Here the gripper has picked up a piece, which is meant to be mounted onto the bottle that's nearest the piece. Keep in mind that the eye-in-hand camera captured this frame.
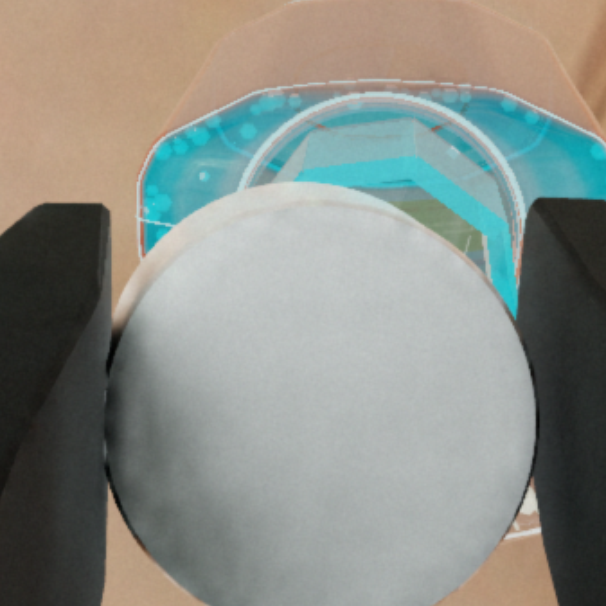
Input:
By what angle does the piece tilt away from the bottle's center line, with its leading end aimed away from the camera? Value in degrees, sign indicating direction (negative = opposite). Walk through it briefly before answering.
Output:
Leading end at (298, 376)
10 mm back along its center line: (309, 399)
If it were straight, that would be at (290, 431)
The difference has a component of 32.0 px nearer to the camera
At about 17.73 px/mm, that's 32.0 / 17.73 = 1.8 mm
Its back end leans asin(1.8 / 10) = 10° that way, so its leading end points further from the camera
Answer: +10
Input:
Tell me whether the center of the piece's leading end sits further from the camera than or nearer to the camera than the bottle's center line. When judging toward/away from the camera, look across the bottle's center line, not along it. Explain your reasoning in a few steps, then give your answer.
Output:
Leading end at (298, 376), bottle at (378, 295)
Gap along the axis ≈ 5.5 mm
Pushed straight on, it lands at (302, 350)
Its miss has a component of 61.9 px further from the camera
Scale that way ≈ 15.67 px/mm
Offset = 61.9 / 15.67 = 4.0 mm
Answer: Further
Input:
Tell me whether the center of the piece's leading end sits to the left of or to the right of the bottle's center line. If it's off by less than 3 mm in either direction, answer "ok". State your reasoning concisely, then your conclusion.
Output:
Leading end at (298, 376), bottle at (378, 295)
Gap along the axis ≈ 5.5 mm
Pushed straight on, it lands at (302, 350)
Its miss has a component of 70.4 px to the left
Scale that way ≈ 16.3 px/mm
Offset = 70.4 / 16.3 = 4.3 mm
Answer: Left
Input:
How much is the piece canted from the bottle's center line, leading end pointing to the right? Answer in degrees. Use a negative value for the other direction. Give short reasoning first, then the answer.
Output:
Leading end at (298, 376)
10 mm back along its center line: (309, 399)
If it were straight, that would be at (290, 431)
The difference has a component of 16.3 px to the right
At about 18.6 px/mm, that's 16.3 / 18.6 = 0.9 mm
Its back end leans asin(0.9 / 10) = 5° that way, so its leading end points to the left
Answer: -5
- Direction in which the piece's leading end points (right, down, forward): [0.02, -0.01, 1.00]
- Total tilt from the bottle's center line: 12 deg
